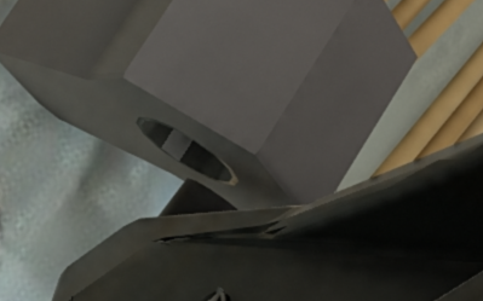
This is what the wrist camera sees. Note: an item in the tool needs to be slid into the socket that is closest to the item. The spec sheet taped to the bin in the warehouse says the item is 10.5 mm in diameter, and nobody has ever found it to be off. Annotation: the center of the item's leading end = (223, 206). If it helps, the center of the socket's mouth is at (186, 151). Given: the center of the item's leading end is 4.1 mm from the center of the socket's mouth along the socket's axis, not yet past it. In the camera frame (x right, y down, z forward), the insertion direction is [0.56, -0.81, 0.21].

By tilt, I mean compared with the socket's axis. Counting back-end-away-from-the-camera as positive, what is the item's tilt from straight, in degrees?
4 degrees
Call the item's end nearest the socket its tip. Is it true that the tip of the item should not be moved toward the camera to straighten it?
Yes
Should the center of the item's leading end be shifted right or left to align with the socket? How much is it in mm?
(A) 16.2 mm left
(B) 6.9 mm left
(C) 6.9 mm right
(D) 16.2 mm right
B
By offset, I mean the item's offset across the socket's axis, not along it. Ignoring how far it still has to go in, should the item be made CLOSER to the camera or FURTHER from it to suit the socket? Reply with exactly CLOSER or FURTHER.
FURTHER
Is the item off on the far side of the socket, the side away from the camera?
No
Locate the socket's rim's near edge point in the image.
(192, 139)
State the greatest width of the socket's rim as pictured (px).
106
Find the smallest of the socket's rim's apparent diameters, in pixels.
25
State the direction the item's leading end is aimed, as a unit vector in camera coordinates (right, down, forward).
[0.62, -0.78, 0.12]
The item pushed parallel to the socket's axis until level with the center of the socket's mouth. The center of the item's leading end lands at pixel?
(242, 176)
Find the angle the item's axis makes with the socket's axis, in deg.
6
